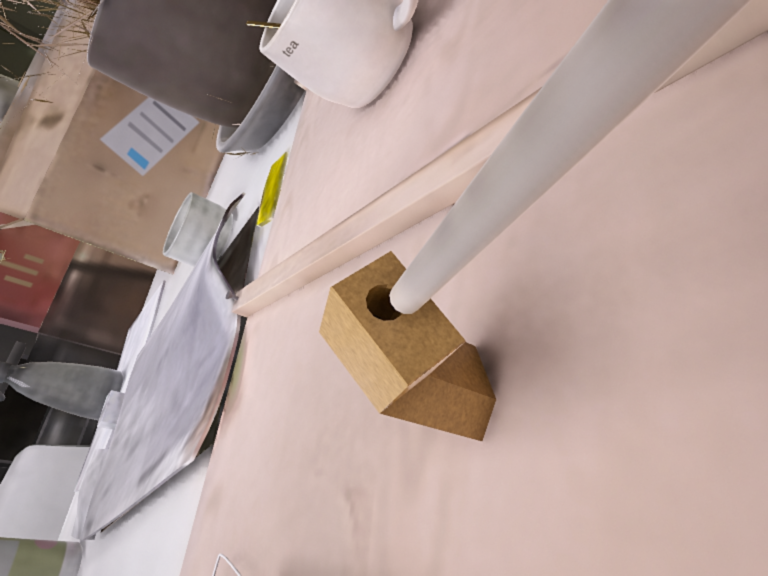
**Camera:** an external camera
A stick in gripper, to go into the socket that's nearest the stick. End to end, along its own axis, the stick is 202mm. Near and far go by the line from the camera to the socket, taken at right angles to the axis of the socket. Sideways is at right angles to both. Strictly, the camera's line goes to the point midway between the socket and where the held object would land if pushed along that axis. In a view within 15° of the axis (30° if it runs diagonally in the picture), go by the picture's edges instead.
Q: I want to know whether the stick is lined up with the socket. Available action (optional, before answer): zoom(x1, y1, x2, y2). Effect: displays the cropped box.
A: zoom(300, 220, 450, 370)
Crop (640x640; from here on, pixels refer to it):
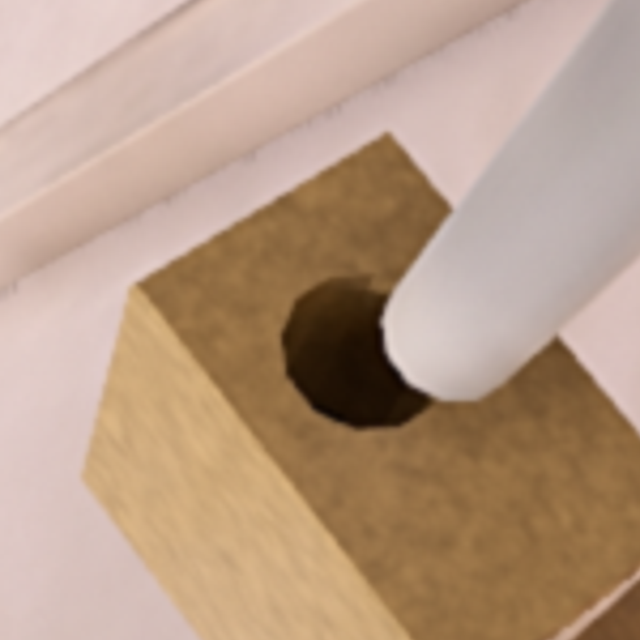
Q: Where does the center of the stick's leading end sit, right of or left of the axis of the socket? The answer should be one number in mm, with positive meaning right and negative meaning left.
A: 3.7
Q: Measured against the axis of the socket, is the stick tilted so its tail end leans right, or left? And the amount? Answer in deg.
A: Right, 6°
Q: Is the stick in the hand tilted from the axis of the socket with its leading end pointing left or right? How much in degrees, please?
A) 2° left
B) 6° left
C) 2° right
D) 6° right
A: B
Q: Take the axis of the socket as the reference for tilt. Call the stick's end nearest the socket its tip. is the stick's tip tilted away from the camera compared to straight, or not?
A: no
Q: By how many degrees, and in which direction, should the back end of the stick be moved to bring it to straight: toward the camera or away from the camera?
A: 3°, toward the camera
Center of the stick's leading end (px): [448, 336]
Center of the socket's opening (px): [365, 350]
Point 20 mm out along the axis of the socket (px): [454, 183]
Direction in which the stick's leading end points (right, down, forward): [-0.32, 0.42, 0.85]
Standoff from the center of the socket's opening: 3.3 mm
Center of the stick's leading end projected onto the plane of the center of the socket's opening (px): [434, 360]
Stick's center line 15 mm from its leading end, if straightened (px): [525, 212]
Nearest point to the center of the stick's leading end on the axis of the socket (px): [378, 326]
